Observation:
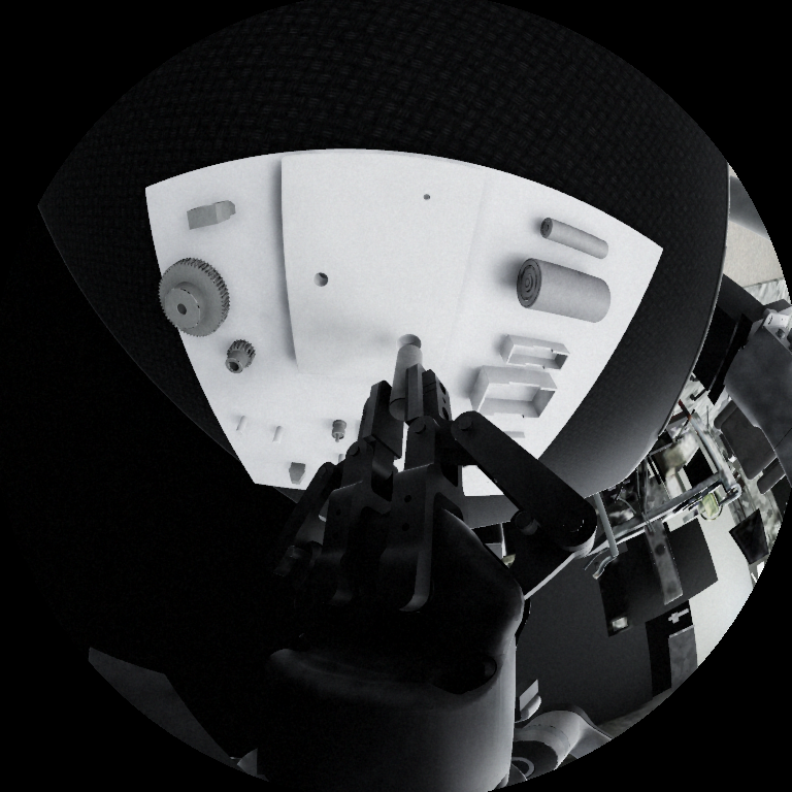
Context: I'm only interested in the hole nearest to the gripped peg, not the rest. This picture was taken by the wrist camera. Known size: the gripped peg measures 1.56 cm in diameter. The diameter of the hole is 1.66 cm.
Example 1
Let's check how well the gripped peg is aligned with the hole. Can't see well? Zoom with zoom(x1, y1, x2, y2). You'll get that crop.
zoom(320, 320, 470, 470)
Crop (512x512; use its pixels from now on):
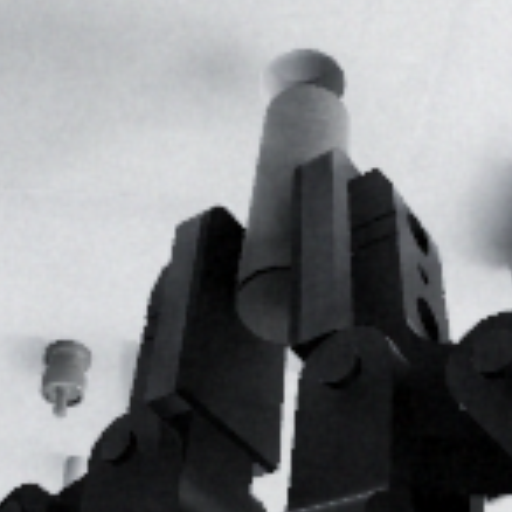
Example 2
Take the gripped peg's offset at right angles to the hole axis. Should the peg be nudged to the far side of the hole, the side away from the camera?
Yes
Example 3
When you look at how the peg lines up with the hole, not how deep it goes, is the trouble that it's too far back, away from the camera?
No
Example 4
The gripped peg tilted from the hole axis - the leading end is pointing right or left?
Right
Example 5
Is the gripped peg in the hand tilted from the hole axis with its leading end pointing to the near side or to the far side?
Far side
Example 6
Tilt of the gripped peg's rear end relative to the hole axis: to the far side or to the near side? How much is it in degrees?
Near side, 4.2 deg
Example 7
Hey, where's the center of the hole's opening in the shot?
(302, 85)
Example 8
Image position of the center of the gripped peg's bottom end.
(307, 120)
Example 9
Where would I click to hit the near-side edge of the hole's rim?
(299, 49)
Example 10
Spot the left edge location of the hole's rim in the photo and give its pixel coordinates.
(260, 88)
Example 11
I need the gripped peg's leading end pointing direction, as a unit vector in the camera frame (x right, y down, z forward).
[0.10, -0.66, 0.75]
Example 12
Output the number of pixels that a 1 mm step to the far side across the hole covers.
4.1
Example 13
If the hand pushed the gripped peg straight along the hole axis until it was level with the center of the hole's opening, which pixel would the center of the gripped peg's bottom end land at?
(302, 69)
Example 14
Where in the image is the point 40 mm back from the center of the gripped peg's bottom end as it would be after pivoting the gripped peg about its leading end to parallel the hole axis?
(320, 279)
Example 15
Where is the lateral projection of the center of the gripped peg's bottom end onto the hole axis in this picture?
(306, 136)
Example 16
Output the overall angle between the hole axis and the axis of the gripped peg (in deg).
7.2 deg
